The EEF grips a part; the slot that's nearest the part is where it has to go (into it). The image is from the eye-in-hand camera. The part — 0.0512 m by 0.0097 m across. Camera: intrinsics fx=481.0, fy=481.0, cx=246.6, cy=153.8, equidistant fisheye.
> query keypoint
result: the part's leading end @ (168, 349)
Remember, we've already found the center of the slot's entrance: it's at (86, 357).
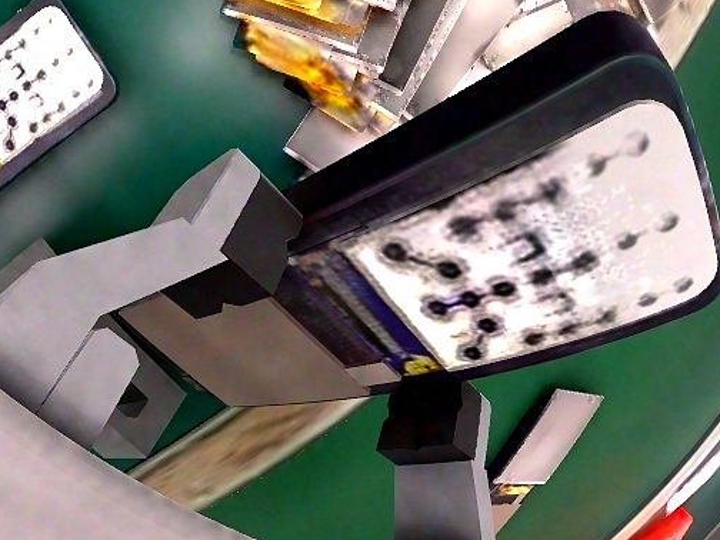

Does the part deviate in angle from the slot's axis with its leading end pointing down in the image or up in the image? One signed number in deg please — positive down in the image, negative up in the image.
-4
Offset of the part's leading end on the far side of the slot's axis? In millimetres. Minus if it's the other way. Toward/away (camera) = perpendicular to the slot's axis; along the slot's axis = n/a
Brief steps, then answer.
Leading end at (168, 349), slot at (86, 357)
Gap along the axis ≈ 29.2 mm
Pushed straight in, it lands at (118, 365)
Its miss has a component of 27.2 px away from the camera
Scale that way ≈ 2.61 px/mm
Offset = 27.2 / 2.61 = 10.4 mm
So: 10.4
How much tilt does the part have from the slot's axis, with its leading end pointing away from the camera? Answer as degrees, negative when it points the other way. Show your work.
Leading end at (168, 349)
50 mm back along its center line: (290, 322)
If it were straight, that would be at (301, 299)
The difference has a component of 17.3 px toward the camera
At about 2.85 px/mm, that's 17.3 / 2.85 = 6.1 mm
Its tail end leans asin(6.1 / 50) = 7° that way, so its leading end points away from the camera
So: 7
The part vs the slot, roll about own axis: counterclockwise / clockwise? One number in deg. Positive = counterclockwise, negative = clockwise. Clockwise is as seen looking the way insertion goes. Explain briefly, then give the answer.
Across its leading end, its midline runs from (109, 297) to (222, 394)
Matched to the slot, that would run from (114, 291) to (219, 399)
So it's rolled about 5° counterclockwise
So: 5
